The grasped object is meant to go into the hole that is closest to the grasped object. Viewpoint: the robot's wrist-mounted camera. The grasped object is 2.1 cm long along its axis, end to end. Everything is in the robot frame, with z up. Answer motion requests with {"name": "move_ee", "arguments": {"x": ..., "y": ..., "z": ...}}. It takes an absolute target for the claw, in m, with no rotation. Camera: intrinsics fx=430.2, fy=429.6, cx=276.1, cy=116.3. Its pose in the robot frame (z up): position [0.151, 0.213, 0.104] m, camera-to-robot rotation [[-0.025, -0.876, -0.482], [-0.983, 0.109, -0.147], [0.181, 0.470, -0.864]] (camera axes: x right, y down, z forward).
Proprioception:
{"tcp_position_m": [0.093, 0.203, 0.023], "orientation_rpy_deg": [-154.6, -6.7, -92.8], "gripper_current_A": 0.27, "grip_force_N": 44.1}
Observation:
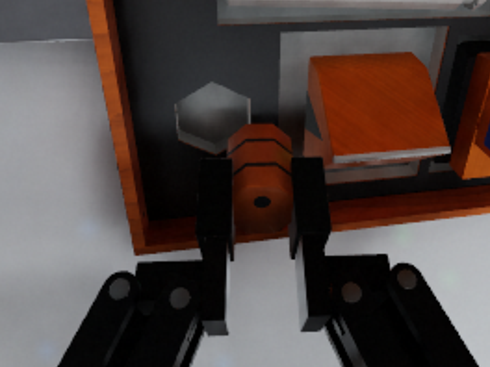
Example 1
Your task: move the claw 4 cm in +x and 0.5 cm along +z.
{"name": "move_ee", "arguments": {"x": 0.133, "y": 0.203, "z": 0.028}}
